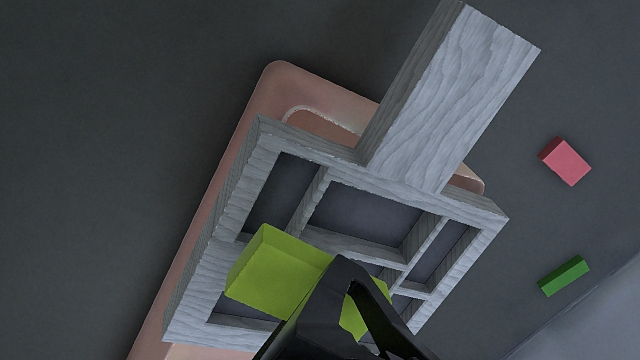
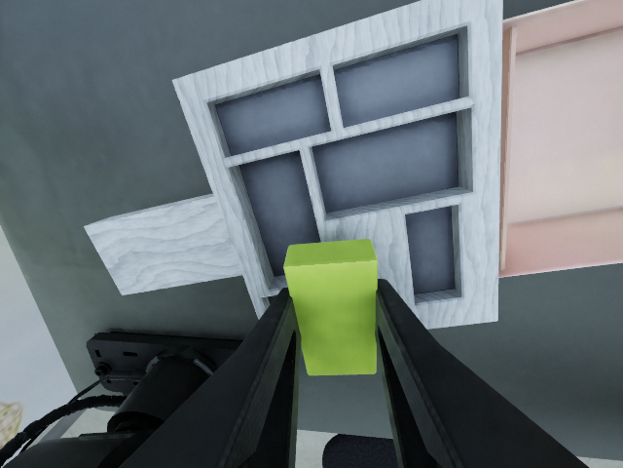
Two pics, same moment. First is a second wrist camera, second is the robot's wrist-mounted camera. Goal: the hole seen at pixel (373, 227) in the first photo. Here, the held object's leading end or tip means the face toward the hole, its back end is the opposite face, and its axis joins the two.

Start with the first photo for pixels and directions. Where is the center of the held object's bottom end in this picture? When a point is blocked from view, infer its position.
(308, 277)

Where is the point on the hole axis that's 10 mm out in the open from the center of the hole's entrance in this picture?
(381, 242)

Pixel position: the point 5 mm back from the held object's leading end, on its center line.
(309, 286)

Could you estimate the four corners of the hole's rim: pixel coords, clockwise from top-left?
(332, 179), (445, 217), (407, 267), (297, 239)

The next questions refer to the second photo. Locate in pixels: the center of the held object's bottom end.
(335, 301)

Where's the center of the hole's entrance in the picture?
(281, 227)

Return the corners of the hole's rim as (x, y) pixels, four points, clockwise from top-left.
(225, 166), (300, 148), (330, 281), (266, 290)

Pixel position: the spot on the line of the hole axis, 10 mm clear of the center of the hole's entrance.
(276, 235)

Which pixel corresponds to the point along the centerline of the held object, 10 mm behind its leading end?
(336, 322)

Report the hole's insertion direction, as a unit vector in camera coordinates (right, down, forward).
[0.09, -0.35, 0.93]

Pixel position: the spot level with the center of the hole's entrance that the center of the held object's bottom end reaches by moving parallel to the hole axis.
(335, 276)

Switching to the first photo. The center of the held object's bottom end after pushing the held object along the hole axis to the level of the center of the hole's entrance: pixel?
(298, 245)

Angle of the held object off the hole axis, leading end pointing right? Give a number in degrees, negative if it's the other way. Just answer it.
7

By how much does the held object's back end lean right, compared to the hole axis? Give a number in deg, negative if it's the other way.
-7

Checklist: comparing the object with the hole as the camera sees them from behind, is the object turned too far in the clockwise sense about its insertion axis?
Yes

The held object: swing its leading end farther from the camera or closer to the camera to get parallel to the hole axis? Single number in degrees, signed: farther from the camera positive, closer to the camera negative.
-7

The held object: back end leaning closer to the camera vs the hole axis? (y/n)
yes

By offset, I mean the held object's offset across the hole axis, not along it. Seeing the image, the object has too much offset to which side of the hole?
The left

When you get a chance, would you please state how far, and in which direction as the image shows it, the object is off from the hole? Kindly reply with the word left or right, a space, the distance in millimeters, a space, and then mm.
left 33 mm

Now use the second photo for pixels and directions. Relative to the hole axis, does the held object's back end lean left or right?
right

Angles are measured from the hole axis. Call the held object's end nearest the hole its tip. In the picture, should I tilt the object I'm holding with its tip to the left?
No

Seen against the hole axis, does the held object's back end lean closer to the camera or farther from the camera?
farther

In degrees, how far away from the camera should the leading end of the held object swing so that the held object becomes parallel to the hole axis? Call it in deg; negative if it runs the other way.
9
